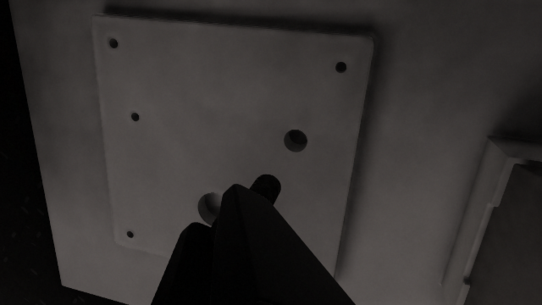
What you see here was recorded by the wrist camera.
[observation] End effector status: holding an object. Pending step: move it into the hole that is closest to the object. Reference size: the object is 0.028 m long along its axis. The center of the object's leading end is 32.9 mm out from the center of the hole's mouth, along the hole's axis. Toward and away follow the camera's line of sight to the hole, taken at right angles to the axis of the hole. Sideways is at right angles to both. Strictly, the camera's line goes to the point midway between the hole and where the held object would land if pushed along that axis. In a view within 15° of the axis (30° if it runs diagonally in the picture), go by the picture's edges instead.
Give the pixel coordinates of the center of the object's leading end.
x=268, y=185
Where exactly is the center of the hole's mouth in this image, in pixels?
x=295, y=140
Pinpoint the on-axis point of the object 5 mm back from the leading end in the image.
x=263, y=193
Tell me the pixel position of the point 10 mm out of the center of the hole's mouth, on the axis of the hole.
x=290, y=149
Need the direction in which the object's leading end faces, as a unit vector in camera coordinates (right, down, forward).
[0.25, -0.33, 0.91]
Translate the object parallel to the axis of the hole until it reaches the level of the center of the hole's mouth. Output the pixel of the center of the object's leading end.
x=290, y=150
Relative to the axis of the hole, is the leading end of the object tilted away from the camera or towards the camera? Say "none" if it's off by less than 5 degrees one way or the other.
none
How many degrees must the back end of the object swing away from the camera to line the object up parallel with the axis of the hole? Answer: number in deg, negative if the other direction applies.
0
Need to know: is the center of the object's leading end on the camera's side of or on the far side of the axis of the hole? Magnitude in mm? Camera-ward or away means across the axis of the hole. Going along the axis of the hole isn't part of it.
far side, 4.4 mm
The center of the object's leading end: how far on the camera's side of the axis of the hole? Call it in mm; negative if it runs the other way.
-4.4
